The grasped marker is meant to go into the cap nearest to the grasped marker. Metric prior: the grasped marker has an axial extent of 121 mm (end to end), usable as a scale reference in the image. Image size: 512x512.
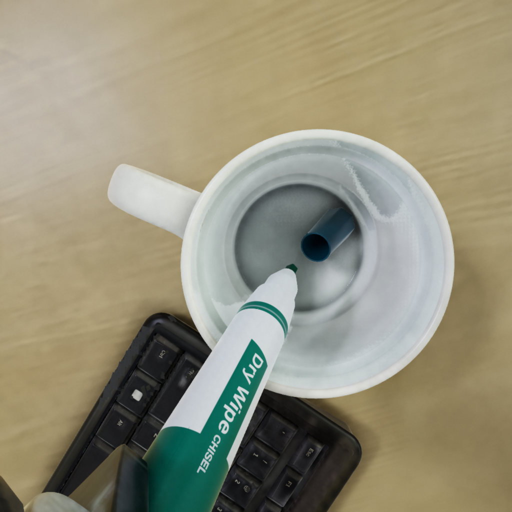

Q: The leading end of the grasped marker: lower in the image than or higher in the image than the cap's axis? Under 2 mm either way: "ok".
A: Higher
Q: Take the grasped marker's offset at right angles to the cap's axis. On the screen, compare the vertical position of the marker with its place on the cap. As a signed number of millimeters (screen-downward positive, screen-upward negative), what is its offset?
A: -3.1 mm
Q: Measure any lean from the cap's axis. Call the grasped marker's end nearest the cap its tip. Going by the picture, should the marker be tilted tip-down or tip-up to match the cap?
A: tip-down
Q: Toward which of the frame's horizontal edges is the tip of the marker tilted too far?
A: Toward the top edge
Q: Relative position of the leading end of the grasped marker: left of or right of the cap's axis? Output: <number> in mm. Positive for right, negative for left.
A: 0.2
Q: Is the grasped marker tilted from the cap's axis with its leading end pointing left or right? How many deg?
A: 7.4 degrees left
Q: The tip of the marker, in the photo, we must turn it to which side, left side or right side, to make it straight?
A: right
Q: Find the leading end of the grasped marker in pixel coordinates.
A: (291, 266)
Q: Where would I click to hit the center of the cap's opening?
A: (315, 247)
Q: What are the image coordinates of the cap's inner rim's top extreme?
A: (316, 234)
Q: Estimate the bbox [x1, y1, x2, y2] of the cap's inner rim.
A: [302, 233, 329, 260]
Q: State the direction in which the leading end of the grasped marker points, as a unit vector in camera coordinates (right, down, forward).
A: [0.34, -0.48, 0.81]
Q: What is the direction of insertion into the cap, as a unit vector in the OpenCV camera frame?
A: [0.46, -0.38, 0.80]
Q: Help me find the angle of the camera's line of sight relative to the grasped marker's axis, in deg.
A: 34.7
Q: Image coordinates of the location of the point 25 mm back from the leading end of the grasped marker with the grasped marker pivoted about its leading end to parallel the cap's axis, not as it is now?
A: (263, 295)
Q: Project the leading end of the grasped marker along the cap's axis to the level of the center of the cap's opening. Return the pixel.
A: (316, 241)
